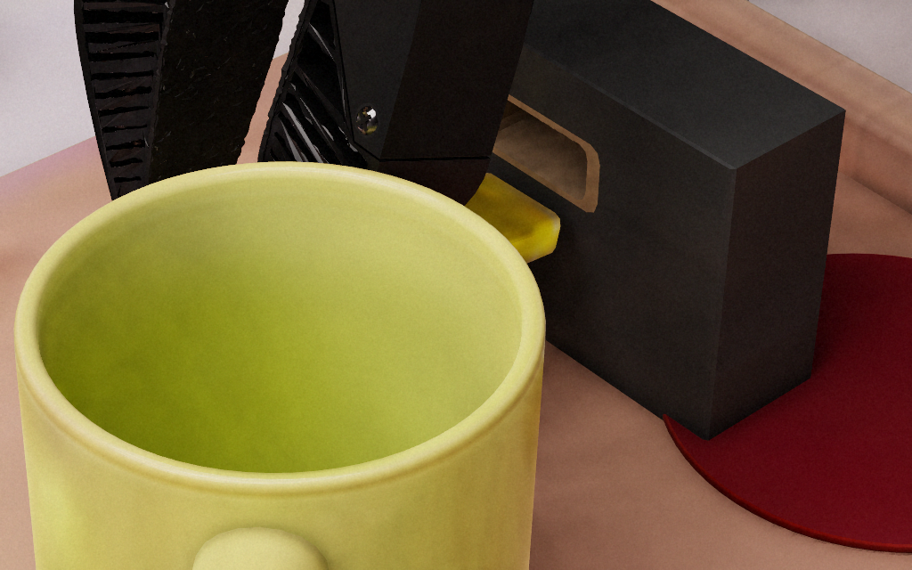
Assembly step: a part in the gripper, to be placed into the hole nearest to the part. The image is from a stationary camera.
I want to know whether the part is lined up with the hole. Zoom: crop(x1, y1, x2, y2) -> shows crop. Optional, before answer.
crop(370, 0, 780, 410)
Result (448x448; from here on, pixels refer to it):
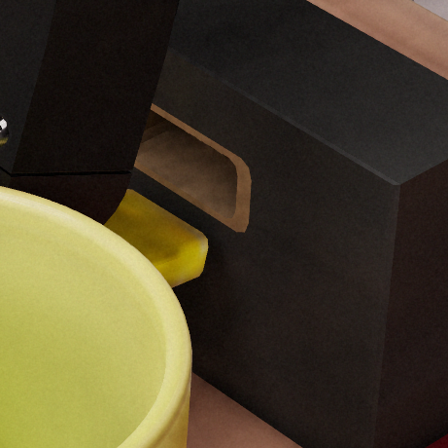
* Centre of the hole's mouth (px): (179, 158)
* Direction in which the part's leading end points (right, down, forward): [0.70, -0.18, 0.69]
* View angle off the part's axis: 44.5°
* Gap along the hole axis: 3.4 mm
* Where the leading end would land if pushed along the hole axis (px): (179, 224)
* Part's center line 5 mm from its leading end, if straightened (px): (146, 241)
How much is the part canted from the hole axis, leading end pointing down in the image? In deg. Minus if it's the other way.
10.1
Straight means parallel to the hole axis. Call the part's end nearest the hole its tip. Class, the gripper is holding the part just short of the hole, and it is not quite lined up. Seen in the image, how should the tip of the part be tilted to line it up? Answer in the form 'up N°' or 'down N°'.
up 10.1°
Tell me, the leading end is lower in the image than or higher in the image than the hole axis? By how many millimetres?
10.6 mm lower
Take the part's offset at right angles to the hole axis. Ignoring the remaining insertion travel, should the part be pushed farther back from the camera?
No.
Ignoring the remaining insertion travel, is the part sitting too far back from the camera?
Yes.
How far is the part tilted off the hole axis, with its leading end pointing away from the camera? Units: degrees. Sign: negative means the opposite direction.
11.4
